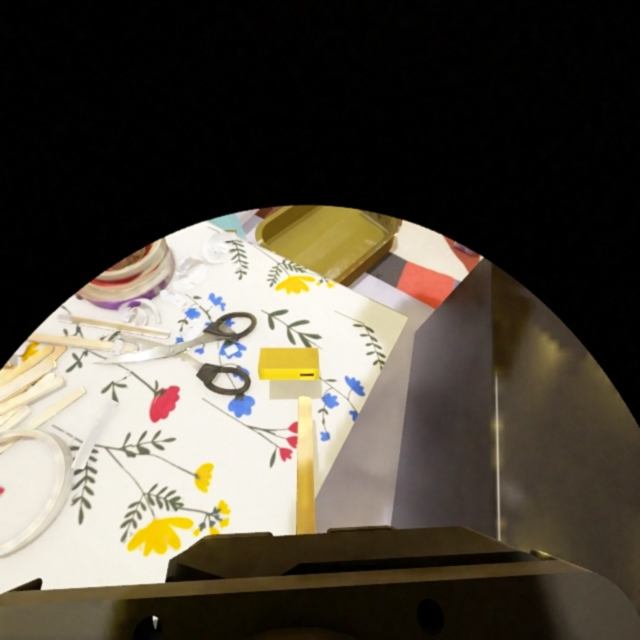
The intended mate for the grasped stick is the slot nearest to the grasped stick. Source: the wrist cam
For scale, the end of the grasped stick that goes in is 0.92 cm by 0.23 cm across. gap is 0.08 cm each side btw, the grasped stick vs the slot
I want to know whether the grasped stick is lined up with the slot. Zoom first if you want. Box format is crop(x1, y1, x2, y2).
crop(230, 340, 330, 440)
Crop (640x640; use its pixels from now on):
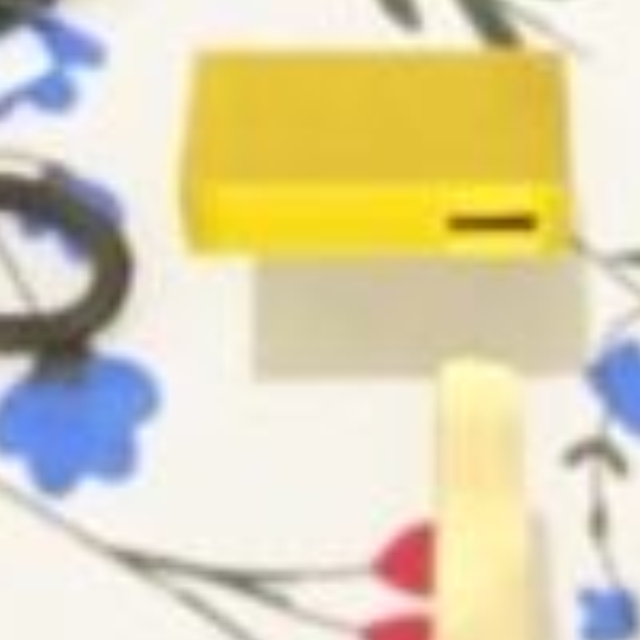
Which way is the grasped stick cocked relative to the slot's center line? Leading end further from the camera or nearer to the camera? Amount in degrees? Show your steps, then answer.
If it were straight, the grasped stick would be seen about 57° from end-on
It's seen about 49° from end-on
Its back end leans 57 - 49 = 8° nearer to the camera, so its leading end points further from the camera
Answer: further, 8°
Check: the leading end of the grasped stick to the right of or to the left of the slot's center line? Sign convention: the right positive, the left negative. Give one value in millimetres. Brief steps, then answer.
Leading end at [478, 368], slot at [493, 223]
Gap along the axis ≈ 17.8 mm
Pushed straight in, it lands at [476, 238]
Its miss has a component of 18.1 px to the left
Scale that way ≈ 8.48 px/mm
Offset = 18.1 / 8.48 = 2.1 mm
Answer: -2.1
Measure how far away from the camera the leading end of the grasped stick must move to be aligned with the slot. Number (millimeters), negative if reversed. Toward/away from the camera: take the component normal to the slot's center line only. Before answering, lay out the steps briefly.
Leading end at [478, 368], slot at [493, 223]
Gap along the axis ≈ 17.8 mm
Pushed straight in, it lands at [476, 238]
Its miss has a component of 14.0 px further from the camera
Scale that way ≈ 5.21 px/mm
Offset = 14.0 / 5.21 = 2.7 mm
Answer: -2.7
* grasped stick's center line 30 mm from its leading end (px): [480, 610]
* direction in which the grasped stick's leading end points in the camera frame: [-0.05, -0.56, 0.83]
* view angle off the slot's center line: 53°
